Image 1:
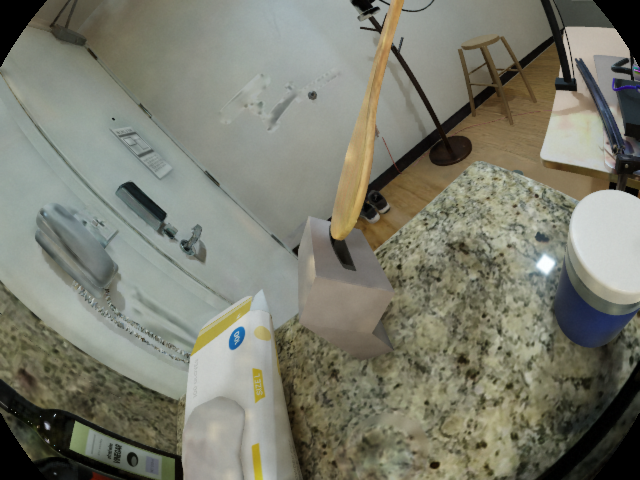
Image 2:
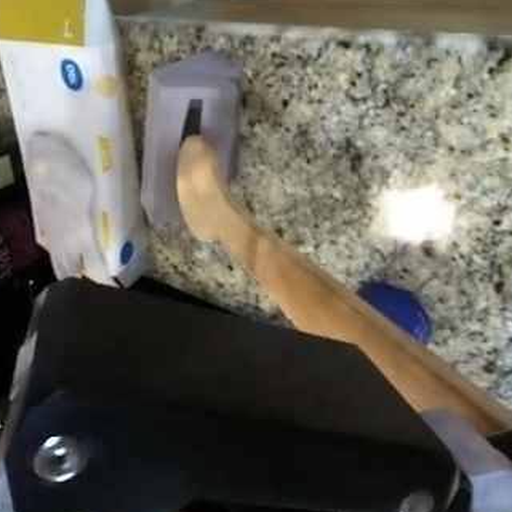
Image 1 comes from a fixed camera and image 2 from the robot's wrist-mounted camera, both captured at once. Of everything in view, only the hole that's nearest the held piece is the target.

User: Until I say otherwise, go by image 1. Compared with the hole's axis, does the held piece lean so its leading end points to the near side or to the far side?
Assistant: near side

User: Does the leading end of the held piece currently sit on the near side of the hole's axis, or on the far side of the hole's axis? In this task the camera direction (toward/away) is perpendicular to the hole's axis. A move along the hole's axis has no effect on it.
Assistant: near side

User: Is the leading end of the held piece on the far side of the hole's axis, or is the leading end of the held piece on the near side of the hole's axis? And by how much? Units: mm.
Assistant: near side, 11.9 mm

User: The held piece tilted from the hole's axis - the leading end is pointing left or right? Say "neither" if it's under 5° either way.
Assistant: neither

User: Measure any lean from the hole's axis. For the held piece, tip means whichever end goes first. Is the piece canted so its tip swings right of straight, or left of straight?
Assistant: Right

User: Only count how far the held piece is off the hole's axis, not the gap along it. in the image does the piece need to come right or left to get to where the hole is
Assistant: right

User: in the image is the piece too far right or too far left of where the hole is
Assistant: too far left

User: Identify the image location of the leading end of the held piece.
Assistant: x=334, y=237

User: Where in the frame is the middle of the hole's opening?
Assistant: x=338, y=243

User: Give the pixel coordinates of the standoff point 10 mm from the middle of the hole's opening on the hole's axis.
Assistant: x=342, y=232

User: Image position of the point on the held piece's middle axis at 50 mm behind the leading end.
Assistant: x=353, y=171

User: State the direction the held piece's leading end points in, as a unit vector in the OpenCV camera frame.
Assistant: [-0.26, 0.93, 0.25]

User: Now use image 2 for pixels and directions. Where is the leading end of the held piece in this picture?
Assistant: x=180, y=170

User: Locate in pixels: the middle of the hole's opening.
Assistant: x=188, y=152

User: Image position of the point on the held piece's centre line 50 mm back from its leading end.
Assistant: x=200, y=191

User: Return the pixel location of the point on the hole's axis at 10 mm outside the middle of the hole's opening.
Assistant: x=192, y=157

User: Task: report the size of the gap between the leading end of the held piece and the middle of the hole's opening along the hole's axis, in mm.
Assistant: 8.0 mm

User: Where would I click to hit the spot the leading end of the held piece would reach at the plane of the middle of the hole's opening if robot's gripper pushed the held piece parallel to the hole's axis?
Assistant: x=177, y=166

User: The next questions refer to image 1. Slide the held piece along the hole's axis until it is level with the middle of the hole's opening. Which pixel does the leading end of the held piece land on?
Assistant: x=331, y=247

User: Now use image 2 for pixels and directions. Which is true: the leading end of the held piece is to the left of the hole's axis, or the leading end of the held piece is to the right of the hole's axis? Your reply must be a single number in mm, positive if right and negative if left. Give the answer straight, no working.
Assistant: -8.6

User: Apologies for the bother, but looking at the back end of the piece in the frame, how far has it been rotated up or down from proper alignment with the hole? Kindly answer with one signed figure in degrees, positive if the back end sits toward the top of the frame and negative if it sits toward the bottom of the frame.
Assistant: +9°

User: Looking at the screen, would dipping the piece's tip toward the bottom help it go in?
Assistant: No

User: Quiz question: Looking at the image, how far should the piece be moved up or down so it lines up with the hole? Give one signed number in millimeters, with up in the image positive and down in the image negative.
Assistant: +9.3 mm
